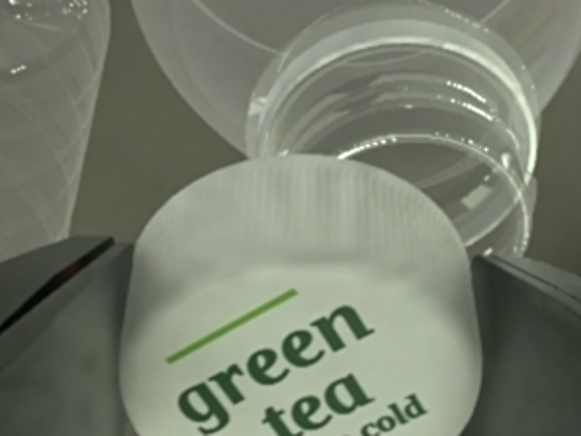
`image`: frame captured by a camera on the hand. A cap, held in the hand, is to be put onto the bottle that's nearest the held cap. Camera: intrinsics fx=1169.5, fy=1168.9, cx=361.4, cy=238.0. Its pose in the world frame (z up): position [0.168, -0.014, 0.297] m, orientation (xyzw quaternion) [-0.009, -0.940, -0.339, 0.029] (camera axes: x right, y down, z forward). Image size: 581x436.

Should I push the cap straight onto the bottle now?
No. Shift the cap 10.4 mm right and 3.3 mm to the far side. Then slide it straight on.
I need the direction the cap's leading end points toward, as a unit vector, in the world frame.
[-0.01, 0.01, -1.00]
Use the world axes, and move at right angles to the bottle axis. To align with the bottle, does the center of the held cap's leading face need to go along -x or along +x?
-x
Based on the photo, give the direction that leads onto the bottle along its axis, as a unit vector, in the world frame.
[0.00, 0.00, -1.00]
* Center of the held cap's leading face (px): (300, 293)
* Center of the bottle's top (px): (407, 234)
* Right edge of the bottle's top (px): (534, 223)
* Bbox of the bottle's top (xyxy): [282, 130, 532, 325]
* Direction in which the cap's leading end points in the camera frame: [-0.05, -0.63, 0.78]
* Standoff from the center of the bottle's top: 10.9 mm
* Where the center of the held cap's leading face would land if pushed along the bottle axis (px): (298, 217)
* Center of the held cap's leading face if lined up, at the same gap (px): (418, 310)
